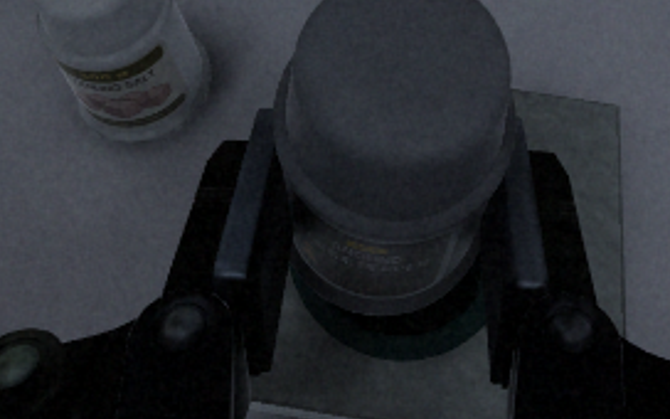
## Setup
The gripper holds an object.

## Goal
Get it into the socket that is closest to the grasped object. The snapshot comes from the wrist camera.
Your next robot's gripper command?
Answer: Shift the object 0.006 m right and 0.003 m up in the image. Then guide it straight in.
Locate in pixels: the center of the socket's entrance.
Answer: (402, 229)
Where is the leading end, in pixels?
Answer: (382, 200)
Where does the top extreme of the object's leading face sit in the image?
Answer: (383, 100)
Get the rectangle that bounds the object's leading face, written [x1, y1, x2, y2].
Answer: [275, 101, 486, 316]
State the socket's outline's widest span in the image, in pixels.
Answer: 198
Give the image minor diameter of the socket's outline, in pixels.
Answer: 189
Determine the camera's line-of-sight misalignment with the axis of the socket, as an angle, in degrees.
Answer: 15
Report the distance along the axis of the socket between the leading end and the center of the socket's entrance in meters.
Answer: Hard to tell when looking along the axis: roughly 0.032 to 0.053 m. A side view would settle it.
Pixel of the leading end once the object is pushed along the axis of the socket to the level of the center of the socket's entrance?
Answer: (376, 242)
